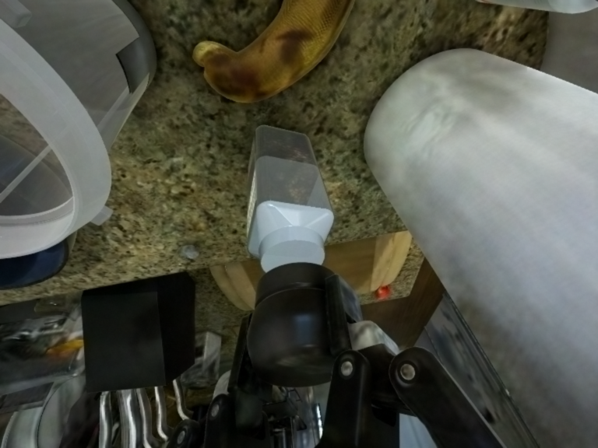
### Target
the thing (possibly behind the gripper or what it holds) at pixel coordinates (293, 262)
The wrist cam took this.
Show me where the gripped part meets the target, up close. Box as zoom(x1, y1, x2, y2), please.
zoom(170, 160, 400, 390)
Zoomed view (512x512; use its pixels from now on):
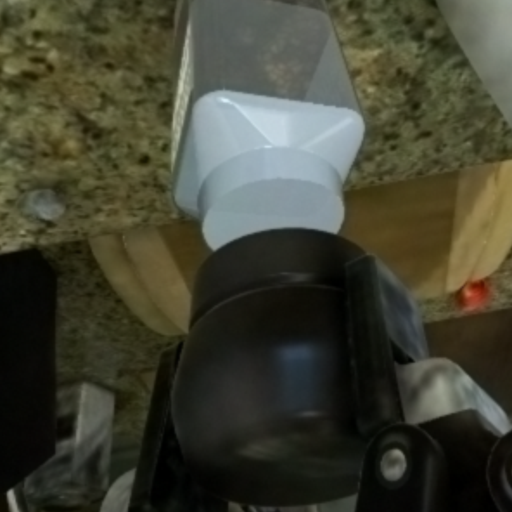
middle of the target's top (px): (274, 227)
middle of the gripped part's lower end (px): (286, 286)
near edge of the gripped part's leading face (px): (277, 225)
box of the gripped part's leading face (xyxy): [192, 226, 378, 336]
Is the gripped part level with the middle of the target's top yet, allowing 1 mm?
no
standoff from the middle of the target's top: 22.2 mm
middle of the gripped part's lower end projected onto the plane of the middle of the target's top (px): (275, 217)
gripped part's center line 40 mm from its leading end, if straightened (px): (312, 459)
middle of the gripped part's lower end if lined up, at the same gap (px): (284, 296)
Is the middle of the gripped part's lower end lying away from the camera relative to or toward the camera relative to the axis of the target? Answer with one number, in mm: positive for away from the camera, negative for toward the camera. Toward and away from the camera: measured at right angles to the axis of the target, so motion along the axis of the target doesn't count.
-4.5
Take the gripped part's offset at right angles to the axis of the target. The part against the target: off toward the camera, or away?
toward the camera
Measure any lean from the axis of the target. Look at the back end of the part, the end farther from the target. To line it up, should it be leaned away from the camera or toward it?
Away
